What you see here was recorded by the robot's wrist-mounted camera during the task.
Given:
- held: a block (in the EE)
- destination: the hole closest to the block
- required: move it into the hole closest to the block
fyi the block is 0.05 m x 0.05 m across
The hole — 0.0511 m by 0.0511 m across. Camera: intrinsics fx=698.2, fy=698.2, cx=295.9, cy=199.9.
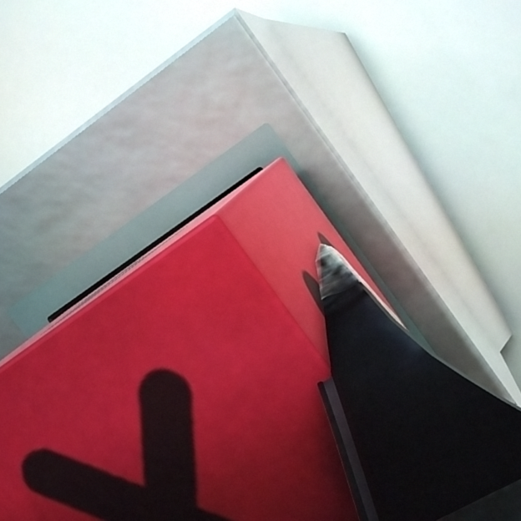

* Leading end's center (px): (252, 347)
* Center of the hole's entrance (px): (232, 351)
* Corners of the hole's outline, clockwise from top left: (46, 318), (260, 165), (421, 385), (207, 516)
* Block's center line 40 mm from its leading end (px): (195, 471)
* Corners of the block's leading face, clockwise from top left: (65, 311), (282, 155), (449, 386), (226, 520)
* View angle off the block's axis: 24 degrees
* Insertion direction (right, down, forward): [0.07, -0.21, 0.98]
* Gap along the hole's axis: 5.3 mm
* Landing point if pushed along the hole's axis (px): (256, 336)
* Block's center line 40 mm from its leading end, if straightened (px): (211, 482)
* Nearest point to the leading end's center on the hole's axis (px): (227, 364)
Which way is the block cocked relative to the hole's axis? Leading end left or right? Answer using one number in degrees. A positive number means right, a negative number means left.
3
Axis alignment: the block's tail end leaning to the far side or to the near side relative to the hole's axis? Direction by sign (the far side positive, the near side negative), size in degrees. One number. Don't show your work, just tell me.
-1
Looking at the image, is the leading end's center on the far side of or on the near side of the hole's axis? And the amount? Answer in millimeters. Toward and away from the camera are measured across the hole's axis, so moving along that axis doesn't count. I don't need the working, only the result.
Near side, 4.6 mm
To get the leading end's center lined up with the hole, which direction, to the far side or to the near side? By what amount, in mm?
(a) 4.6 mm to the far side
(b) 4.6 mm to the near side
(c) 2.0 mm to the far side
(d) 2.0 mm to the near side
a
